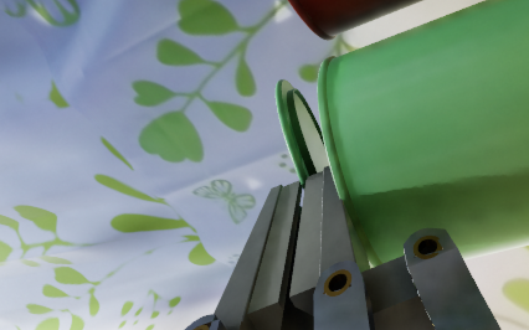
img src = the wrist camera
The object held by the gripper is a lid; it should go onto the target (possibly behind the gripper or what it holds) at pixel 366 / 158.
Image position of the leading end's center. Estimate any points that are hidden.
(322, 153)
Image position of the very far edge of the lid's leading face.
(330, 153)
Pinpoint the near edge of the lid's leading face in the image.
(309, 153)
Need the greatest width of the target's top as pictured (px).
232 px
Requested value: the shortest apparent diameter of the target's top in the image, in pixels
57 px
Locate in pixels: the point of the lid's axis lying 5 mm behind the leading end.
(313, 157)
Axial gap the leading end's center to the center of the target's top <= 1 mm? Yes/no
no
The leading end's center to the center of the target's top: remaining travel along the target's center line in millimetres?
24.4 mm
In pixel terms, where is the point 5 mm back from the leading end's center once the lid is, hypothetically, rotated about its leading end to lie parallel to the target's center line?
(313, 156)
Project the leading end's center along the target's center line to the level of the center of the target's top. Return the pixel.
(364, 139)
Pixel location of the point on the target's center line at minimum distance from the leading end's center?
(320, 173)
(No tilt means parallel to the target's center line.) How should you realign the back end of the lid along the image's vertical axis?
Tilt it up
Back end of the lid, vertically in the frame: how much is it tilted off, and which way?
5°, down
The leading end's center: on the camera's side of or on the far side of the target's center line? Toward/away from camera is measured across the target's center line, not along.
far side
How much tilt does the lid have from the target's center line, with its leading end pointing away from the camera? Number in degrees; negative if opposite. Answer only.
13
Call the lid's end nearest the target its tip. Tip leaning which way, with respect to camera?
Away from the camera.
